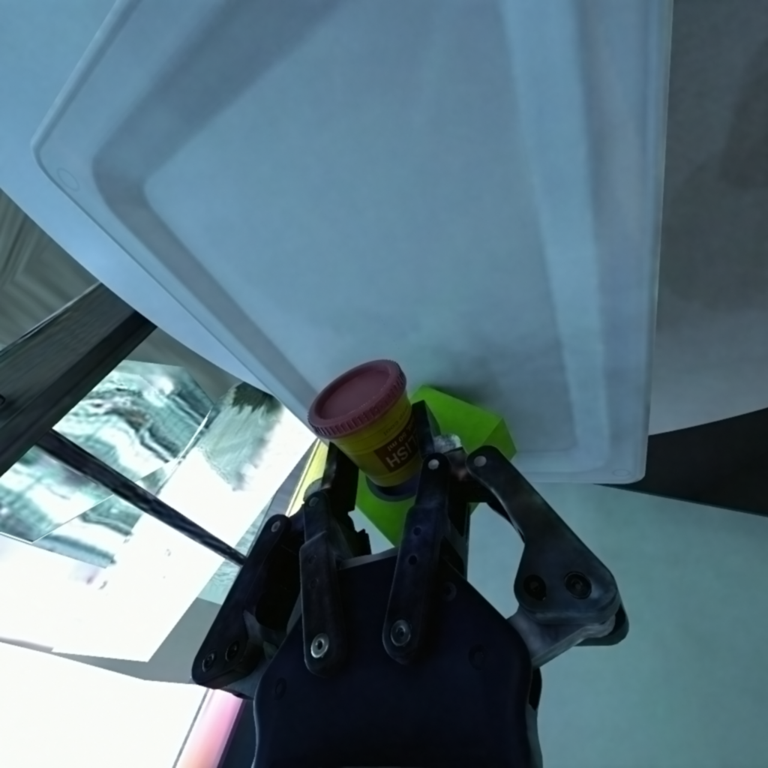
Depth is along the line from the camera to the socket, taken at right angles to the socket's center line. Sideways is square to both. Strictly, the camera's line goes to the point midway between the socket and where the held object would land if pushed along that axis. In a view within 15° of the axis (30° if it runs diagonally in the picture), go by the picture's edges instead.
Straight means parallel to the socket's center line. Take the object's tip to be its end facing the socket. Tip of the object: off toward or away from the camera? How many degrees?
Toward, 11°

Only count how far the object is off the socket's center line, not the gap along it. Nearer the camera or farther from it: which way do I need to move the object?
Farther from it.

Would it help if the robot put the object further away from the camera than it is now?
Yes

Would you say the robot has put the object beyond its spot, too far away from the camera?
No
